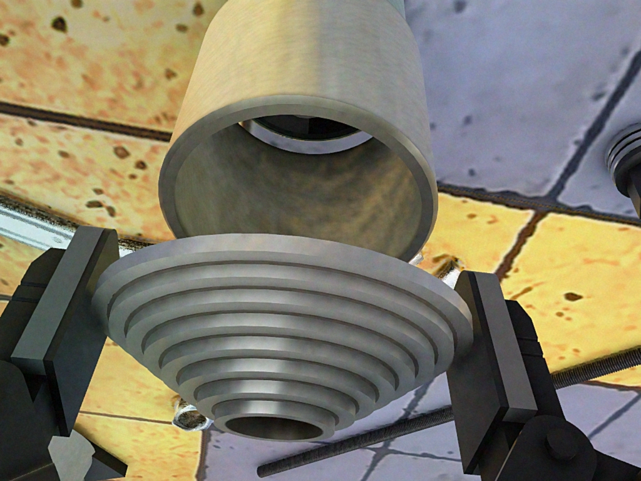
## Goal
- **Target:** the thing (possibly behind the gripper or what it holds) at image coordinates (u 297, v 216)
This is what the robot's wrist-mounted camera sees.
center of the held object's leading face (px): (284, 324)
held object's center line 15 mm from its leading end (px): (277, 397)
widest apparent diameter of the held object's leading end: 375 px
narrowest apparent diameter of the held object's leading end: 145 px
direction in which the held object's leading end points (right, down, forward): [0.06, -0.87, 0.50]
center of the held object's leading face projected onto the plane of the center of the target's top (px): (296, 205)
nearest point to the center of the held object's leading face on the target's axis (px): (286, 334)
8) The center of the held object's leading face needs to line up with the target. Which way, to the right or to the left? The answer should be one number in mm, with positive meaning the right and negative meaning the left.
1
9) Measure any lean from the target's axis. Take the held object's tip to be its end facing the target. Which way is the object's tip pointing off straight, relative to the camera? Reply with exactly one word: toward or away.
toward
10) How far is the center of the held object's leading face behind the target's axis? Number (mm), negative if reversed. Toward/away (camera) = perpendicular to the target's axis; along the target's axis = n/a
-4
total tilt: 12°
